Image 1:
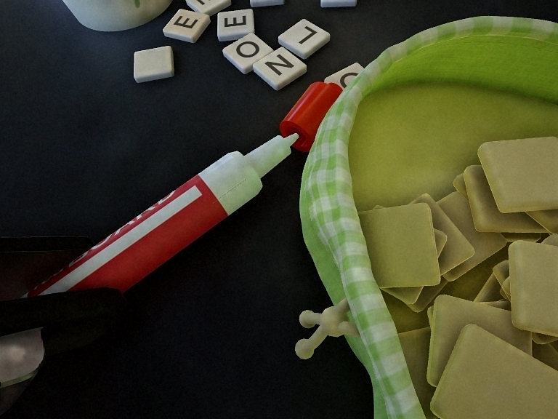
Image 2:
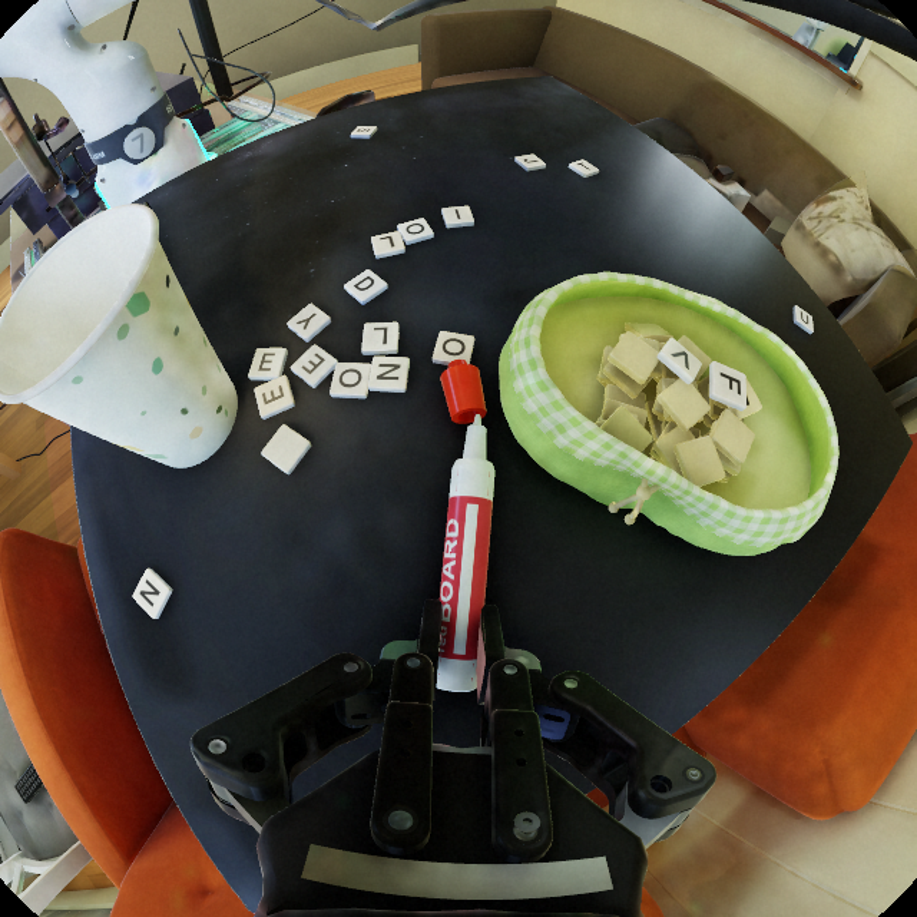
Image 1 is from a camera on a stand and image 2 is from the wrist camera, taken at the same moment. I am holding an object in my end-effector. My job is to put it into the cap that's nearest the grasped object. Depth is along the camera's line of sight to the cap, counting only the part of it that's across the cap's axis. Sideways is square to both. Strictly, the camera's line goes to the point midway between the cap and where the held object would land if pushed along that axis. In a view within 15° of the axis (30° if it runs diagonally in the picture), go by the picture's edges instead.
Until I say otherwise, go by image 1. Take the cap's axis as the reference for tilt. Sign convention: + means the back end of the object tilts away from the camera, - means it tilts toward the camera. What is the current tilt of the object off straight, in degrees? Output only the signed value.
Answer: +10

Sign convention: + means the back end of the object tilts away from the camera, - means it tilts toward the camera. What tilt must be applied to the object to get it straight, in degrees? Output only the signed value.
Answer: -10
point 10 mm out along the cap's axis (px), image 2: (473, 436)
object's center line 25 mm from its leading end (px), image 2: (473, 469)
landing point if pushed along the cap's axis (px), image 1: (302, 129)

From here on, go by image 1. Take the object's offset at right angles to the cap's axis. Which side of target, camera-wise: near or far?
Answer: Near.
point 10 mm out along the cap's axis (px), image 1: (280, 154)

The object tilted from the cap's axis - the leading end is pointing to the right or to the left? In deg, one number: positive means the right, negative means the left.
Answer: 13

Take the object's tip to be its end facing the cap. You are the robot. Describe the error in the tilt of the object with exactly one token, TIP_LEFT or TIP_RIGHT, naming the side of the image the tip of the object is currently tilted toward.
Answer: TIP_RIGHT
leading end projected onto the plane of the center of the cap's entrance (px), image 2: (476, 408)
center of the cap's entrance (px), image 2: (469, 416)
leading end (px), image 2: (478, 414)
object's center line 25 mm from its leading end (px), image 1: (243, 173)
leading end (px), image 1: (297, 135)
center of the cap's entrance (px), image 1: (296, 137)

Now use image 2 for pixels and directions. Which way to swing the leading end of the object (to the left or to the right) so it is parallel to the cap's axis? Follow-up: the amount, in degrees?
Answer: left, 16°

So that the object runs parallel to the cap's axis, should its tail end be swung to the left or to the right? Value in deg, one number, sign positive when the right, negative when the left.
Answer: 16
